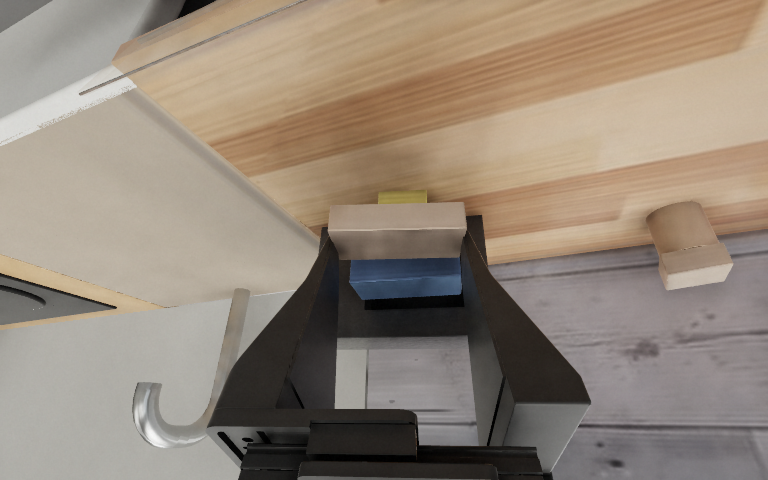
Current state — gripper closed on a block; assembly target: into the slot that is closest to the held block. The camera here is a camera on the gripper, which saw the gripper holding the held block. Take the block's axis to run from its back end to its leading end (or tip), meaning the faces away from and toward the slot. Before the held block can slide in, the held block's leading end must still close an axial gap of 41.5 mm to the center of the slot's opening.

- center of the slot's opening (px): (414, 296)
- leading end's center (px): (398, 247)
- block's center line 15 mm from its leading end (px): (397, 231)
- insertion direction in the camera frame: [0.20, 0.46, 0.87]
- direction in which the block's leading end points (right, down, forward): [0.07, 0.49, 0.87]
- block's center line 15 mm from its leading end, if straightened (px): (393, 232)
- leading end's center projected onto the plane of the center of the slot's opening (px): (409, 277)
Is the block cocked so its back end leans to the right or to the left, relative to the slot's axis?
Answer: right
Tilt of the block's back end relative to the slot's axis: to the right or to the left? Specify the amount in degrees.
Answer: right, 7°
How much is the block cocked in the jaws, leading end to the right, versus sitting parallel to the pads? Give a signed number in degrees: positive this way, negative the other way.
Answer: -2
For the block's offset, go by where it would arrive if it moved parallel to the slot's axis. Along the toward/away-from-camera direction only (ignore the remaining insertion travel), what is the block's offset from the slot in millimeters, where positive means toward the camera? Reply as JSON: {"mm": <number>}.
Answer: {"mm": -12.0}
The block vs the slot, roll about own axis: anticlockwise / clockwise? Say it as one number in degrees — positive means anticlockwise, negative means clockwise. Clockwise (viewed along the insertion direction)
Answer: 1
